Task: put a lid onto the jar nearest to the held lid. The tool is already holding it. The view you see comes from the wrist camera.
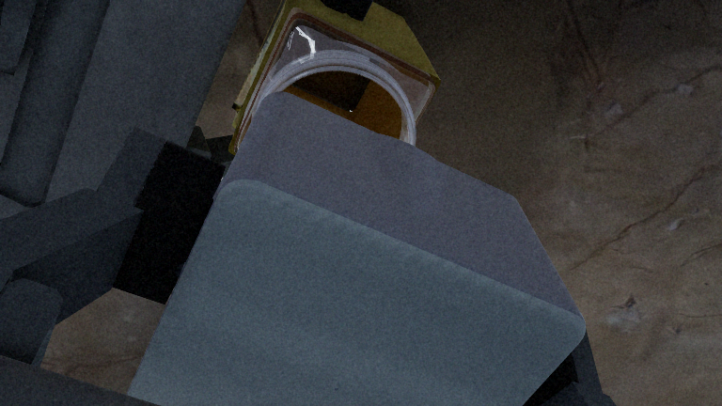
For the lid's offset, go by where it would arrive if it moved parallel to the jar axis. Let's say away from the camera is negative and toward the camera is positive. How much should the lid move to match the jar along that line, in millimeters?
-7.4 mm

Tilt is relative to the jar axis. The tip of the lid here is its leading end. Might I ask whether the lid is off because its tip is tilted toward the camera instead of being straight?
Yes

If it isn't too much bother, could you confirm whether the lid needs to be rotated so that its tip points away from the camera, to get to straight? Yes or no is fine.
Yes

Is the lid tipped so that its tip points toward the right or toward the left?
Its tip points toward the right.

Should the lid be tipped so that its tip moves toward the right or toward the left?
Its tip should move toward the left.
